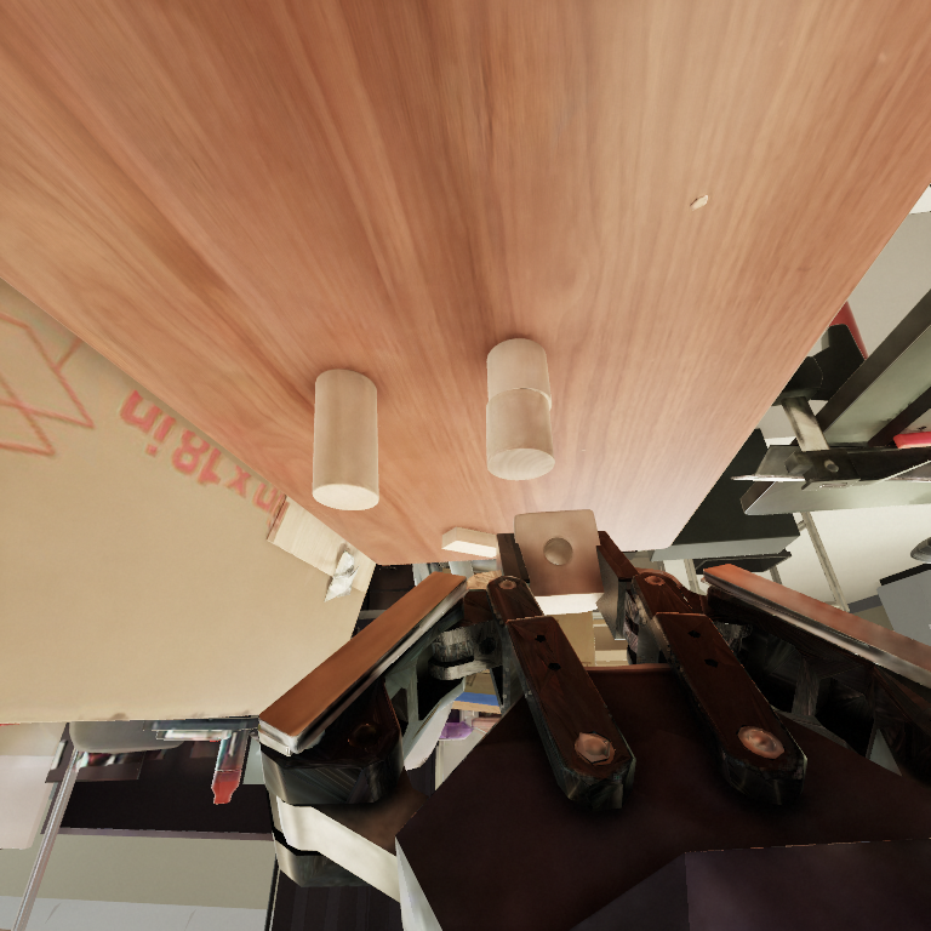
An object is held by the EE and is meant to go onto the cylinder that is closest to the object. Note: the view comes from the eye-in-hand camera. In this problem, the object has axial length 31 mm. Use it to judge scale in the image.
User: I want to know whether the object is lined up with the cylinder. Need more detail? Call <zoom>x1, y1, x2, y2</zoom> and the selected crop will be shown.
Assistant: <zoom>430, 390, 690, 650</zoom>
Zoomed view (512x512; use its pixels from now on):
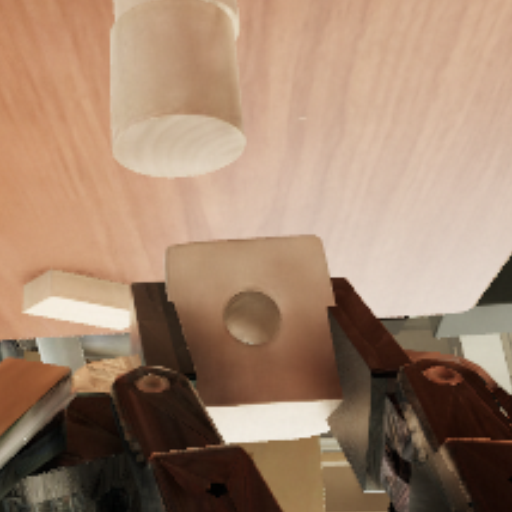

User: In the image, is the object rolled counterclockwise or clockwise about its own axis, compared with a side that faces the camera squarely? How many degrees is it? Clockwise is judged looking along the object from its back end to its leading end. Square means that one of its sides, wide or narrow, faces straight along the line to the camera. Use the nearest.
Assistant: clockwise, 6°

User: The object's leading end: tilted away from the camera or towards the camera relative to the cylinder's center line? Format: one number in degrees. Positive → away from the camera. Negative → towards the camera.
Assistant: 2

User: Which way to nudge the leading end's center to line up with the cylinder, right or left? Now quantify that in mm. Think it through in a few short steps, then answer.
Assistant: Leading end at [237, 267], cylinder at [178, 148]
Gap along the axis ≈ 28.1 mm
Pushed straight on, it lands at [224, 143]
Its miss has a component of 46.7 px right
Scale that way ≈ 4.72 px/mm
Offset = 46.7 / 4.72 = 9.9 mm
Answer: left, 9.9 mm

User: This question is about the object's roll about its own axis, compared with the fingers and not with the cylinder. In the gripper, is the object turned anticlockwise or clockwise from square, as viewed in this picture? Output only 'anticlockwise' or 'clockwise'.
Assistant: anticlockwise

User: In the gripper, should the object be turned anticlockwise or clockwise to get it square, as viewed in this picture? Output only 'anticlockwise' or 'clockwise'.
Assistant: clockwise

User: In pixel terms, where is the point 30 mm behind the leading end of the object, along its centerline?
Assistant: [257, 422]

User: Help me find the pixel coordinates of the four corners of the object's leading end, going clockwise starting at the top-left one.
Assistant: [162, 242], [322, 232], [303, 290], [165, 298]
